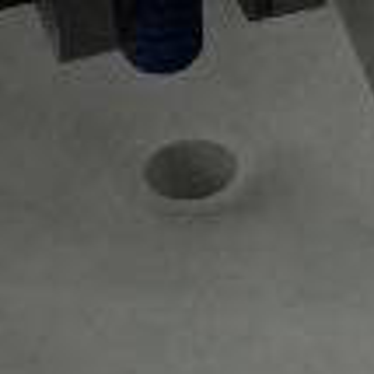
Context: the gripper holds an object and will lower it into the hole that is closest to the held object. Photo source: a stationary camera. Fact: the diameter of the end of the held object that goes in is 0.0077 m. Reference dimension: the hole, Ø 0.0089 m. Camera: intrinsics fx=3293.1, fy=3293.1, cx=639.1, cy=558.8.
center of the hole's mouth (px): [190, 168]
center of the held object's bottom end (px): [162, 42]
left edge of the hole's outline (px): [145, 174]
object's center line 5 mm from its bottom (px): [160, 10]
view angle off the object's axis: 35 degrees
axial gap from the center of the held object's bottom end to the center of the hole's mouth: 20.2 mm
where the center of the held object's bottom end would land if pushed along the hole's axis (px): [186, 203]
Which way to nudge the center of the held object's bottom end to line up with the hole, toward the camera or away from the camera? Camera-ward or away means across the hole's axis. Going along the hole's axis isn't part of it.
away
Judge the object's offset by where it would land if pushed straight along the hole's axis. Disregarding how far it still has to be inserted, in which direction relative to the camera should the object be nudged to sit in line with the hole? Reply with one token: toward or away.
away
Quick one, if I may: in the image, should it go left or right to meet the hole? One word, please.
right
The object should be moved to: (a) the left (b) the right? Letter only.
b
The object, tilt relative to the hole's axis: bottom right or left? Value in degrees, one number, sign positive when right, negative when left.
-3
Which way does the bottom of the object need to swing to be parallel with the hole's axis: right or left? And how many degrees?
right, 3 degrees
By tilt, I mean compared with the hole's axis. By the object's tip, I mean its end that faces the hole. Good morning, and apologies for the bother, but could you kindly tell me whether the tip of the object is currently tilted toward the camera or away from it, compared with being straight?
Away
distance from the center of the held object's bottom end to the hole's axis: 5.4 mm
